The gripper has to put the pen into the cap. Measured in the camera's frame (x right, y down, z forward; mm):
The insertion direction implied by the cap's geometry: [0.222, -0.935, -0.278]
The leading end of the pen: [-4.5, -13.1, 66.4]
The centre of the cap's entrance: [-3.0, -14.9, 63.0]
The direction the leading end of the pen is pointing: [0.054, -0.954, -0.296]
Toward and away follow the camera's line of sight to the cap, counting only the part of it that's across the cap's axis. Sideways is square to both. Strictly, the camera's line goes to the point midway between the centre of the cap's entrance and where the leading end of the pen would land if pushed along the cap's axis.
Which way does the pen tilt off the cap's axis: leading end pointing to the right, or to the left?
left
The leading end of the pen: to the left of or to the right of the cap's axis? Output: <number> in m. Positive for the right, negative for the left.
-0.0007
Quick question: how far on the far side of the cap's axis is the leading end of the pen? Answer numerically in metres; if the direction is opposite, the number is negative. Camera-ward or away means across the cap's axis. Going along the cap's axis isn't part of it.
0.0027
